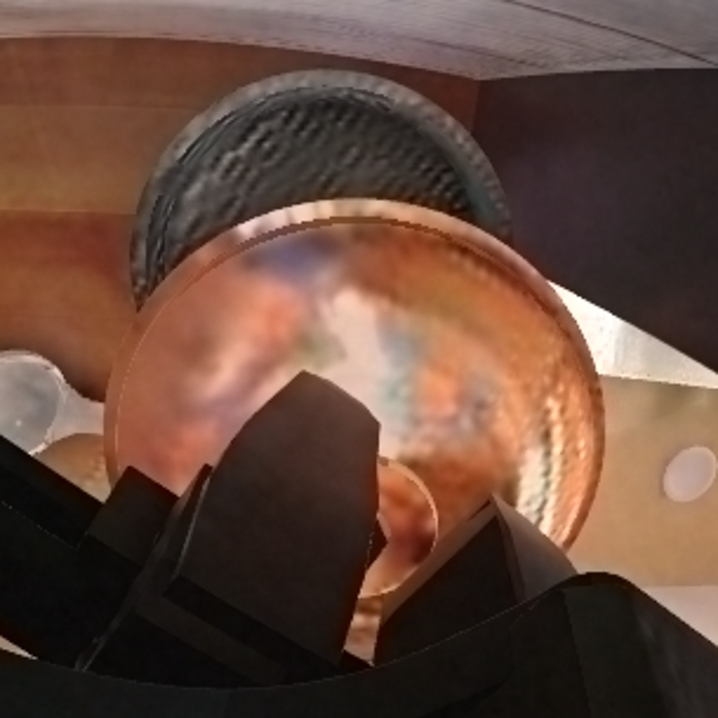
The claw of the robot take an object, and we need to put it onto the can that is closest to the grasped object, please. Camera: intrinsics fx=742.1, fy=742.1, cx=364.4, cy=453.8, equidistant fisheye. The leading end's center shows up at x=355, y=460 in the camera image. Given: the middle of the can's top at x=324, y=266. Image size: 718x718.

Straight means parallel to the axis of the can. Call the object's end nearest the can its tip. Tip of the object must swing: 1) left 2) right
1
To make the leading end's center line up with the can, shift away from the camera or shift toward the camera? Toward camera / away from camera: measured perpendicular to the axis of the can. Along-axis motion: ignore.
toward
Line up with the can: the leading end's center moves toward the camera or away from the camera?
toward
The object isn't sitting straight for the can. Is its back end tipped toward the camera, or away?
Toward
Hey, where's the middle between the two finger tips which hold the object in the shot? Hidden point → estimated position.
x=381, y=495
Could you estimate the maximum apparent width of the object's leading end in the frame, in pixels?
500
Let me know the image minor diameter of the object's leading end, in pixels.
460
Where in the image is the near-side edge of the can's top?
x=277, y=72
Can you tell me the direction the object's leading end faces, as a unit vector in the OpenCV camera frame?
[-0.03, -0.40, 0.91]
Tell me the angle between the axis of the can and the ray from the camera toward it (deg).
13
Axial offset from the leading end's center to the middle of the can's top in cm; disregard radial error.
Hard to tell when looking along the axis: probably 1.40 to 2.70 cm. A side view would help.
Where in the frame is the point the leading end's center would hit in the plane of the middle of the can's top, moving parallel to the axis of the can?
x=345, y=418
